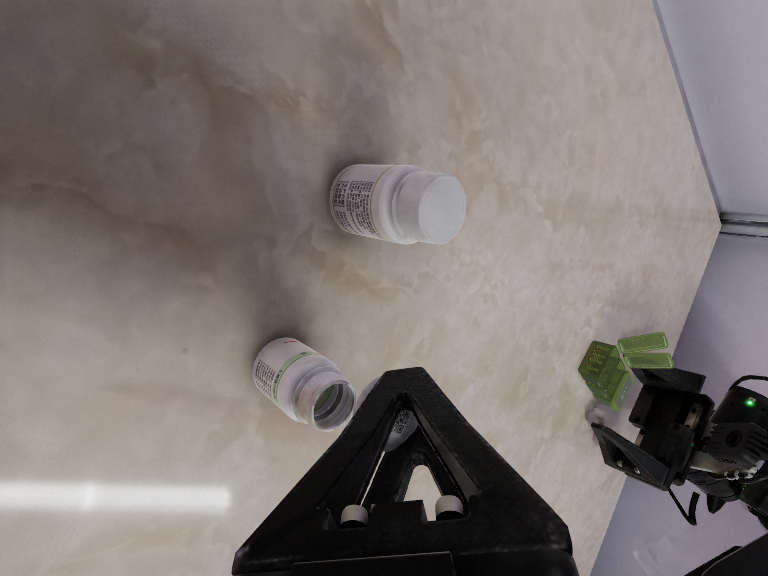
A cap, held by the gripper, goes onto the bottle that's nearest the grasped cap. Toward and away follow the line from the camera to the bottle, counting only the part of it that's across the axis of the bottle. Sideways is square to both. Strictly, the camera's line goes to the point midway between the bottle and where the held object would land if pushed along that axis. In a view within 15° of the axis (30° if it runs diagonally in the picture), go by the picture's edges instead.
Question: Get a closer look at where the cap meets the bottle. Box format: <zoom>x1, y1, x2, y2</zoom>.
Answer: <zoom>270, 320, 440, 490</zoom>
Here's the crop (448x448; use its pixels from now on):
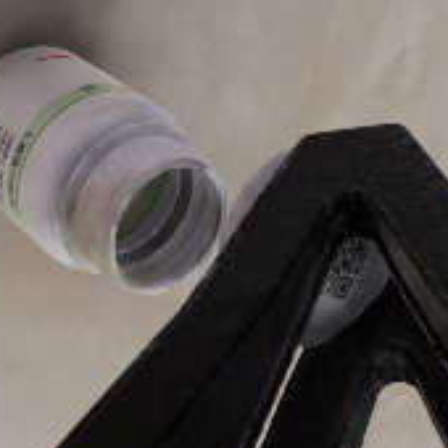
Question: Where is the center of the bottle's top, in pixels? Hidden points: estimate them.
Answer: (170, 228)
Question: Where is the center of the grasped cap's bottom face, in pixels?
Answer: (287, 225)
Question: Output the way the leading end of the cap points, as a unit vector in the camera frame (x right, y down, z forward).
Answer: [-0.67, -0.26, 0.70]
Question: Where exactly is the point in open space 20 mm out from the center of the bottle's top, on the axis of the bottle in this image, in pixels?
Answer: (249, 288)
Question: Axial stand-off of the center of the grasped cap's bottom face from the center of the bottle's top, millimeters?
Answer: 18.6 mm
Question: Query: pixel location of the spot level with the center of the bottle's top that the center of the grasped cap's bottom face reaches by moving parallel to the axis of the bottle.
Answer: (212, 176)
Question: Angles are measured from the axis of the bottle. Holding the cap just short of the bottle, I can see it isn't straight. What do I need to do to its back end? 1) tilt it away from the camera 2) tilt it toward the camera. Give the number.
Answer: 2
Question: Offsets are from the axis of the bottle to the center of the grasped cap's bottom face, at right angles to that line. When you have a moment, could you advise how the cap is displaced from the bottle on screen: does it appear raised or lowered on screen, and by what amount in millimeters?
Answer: Raised, 10.0 mm
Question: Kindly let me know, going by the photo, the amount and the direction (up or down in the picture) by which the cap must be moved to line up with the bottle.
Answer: Down, 10.0 mm
